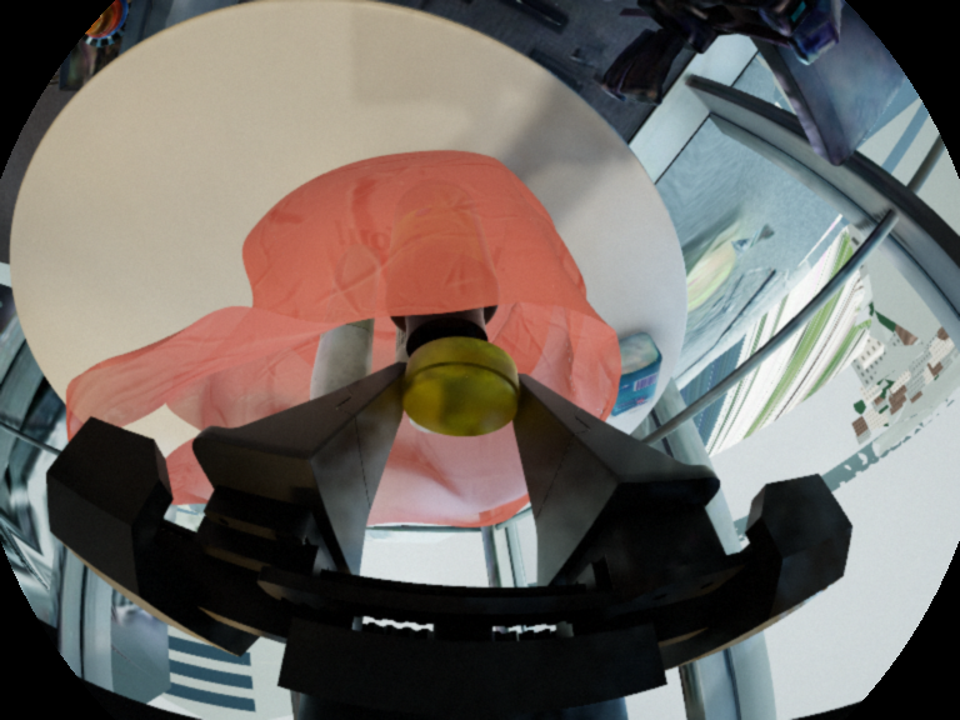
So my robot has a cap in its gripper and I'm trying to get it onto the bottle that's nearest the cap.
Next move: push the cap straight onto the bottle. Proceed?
Not yet. Swing the cap's tail end 9° right, pivoting on its leading end. Shift the cap 4.0 mm left. Then guide it straight on.
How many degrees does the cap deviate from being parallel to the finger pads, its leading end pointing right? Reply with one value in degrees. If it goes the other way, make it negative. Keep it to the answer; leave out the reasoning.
0
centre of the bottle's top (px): (447, 347)
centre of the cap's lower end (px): (461, 375)
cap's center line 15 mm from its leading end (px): (459, 411)
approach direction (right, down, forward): [-0.14, -0.77, 0.62]
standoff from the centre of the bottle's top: 13.3 mm
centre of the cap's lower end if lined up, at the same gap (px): (450, 375)
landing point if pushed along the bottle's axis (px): (457, 347)
